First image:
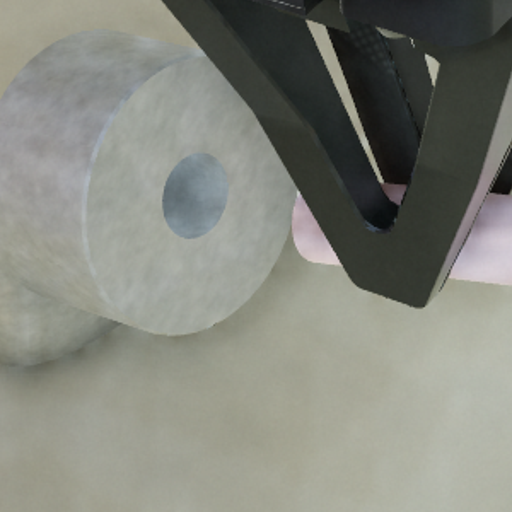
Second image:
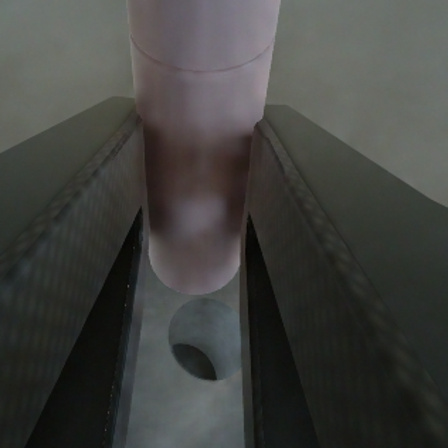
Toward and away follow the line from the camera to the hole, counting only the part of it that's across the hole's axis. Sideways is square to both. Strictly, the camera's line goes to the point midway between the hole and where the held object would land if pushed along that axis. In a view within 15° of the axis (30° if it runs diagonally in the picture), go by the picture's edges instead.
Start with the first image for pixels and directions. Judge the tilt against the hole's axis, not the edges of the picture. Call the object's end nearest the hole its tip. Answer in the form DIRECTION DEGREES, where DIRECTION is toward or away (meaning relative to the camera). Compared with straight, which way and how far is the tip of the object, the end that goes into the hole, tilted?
toward 9
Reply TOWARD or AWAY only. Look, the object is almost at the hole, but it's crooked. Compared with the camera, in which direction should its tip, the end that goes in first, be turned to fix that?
AWAY
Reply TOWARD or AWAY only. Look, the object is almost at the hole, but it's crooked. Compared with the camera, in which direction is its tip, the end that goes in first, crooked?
TOWARD
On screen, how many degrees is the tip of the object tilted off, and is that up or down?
7°, down
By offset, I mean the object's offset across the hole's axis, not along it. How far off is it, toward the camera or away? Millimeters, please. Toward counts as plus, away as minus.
-8.0 mm
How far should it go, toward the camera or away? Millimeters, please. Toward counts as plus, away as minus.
+8.0 mm
